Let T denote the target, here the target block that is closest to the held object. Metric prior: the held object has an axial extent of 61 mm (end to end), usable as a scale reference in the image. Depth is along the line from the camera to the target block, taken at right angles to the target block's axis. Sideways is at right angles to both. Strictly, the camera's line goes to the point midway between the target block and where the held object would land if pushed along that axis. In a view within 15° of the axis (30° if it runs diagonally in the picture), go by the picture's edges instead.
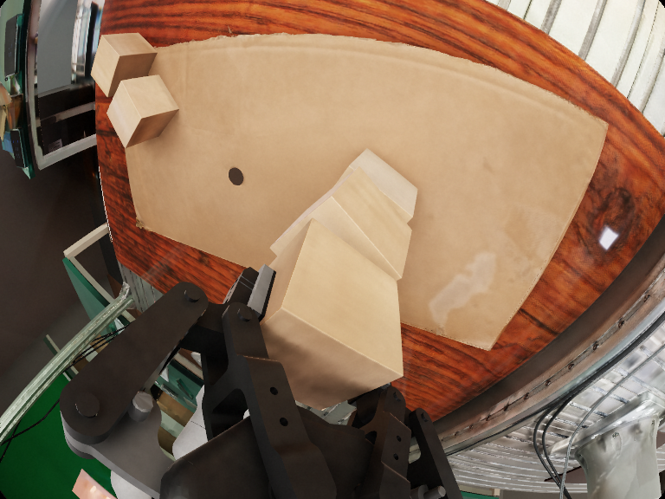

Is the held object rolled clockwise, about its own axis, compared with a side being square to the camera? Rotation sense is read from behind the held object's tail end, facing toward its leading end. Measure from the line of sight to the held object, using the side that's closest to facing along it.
yes
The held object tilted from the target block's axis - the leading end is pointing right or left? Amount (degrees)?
12 deg left
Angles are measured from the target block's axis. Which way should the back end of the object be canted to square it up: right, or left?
It should be canted left.
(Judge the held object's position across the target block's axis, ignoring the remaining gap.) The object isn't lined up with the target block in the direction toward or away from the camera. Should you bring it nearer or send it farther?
Nearer
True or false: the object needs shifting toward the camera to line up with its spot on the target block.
True
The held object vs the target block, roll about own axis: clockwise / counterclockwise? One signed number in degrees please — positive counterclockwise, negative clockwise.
+6
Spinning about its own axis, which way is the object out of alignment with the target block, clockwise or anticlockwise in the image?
It's out anticlockwise.
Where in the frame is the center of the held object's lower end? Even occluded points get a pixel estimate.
[323, 280]
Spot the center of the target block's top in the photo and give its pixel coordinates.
[331, 262]
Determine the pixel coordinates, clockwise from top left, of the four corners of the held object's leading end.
[312, 216], [397, 280], [332, 327], [256, 279]
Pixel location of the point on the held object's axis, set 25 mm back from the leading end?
[317, 313]
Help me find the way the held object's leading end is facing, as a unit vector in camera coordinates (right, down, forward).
[0.11, -0.57, 0.81]
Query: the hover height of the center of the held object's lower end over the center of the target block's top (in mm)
11
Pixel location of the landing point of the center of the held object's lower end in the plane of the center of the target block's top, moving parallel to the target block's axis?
[330, 270]
